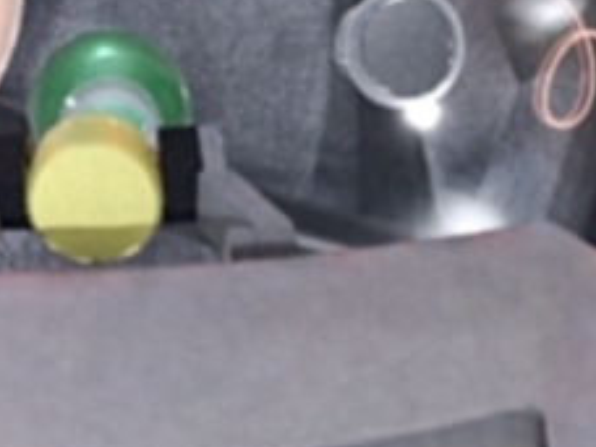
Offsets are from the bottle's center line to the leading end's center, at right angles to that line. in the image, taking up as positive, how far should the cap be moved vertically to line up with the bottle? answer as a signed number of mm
+4.3 mm
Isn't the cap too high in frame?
No
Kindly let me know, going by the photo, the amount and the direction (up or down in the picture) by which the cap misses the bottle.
Down, 4.3 mm
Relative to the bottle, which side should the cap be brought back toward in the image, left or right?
Right
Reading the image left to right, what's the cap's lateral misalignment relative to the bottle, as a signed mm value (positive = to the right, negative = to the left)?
-3.5 mm
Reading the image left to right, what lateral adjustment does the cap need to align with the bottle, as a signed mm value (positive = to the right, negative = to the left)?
+3.5 mm
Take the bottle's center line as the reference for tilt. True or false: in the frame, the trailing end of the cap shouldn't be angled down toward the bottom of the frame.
True
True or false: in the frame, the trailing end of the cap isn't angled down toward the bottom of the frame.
False
